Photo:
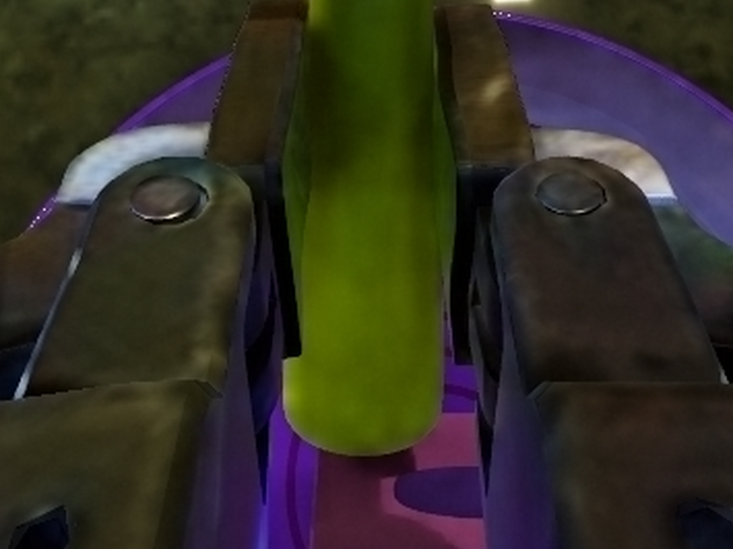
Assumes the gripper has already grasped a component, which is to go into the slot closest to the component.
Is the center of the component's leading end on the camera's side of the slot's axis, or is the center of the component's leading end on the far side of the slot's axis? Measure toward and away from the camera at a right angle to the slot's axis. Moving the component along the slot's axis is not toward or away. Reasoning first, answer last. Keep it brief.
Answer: Leading end at [362, 446], slot at [479, 491]
Gap along the axis ≈ 4.3 mm
Pushed straight in, it lands at [361, 472]
Its miss has a component of 10.8 px away from the camera
Scale that way ≈ 4.45 px/mm
Offset = 10.8 / 4.45 = 2.4 mm
Final answer: far side
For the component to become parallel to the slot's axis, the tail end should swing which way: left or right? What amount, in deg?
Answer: left, 1°
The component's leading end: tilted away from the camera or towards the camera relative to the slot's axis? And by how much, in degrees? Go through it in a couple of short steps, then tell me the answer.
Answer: If it were straight, the component would be seen about 55° from end-on
It's seen about 35° from end-on
Its tail end leans 55 - 35 = 20° towards the camera, so its leading end points away from the camera
Final answer: away, 20°
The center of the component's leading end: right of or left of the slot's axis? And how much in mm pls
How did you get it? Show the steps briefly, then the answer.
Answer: Leading end at [362, 446], slot at [479, 491]
Gap along the axis ≈ 4.3 mm
Pushed straight in, it lands at [361, 472]
Its miss has a component of 118.3 px left
Scale that way ≈ 6.67 px/mm
Offset = 118.3 / 6.67 = 17.7 mm
Final answer: left, 17.7 mm
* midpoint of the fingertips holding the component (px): [365, 75]
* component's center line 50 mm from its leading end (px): [368, 189]
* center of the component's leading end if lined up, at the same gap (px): [480, 465]
